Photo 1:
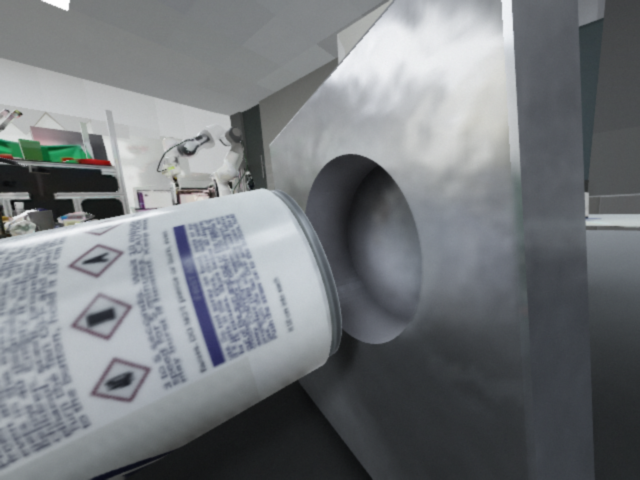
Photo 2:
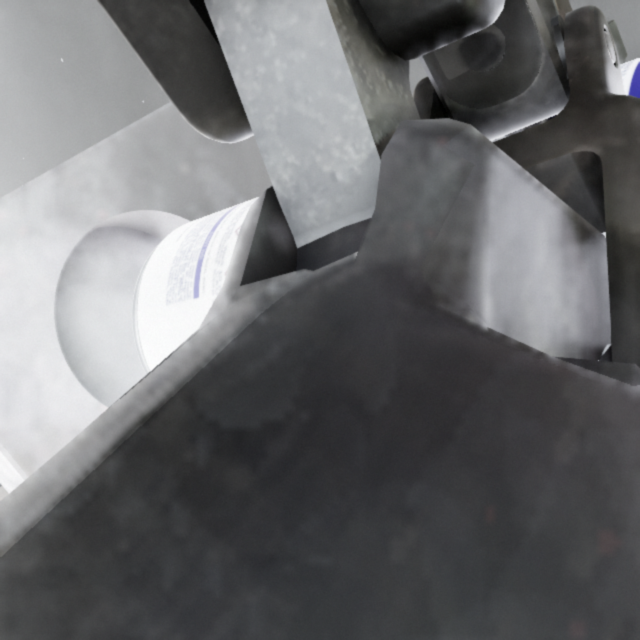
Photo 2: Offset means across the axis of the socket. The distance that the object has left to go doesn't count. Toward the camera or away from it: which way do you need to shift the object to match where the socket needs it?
Toward

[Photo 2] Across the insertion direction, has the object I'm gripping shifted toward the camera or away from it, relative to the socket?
It has shifted away from the camera.

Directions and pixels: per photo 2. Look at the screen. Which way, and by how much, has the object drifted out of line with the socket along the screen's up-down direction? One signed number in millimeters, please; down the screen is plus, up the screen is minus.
+6.3 mm

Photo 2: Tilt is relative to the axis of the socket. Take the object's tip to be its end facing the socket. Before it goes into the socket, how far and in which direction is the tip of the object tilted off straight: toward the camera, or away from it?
9° toward the camera

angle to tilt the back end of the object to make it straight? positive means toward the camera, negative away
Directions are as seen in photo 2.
+9°

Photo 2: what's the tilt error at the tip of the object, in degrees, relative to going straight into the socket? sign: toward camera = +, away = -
+9°
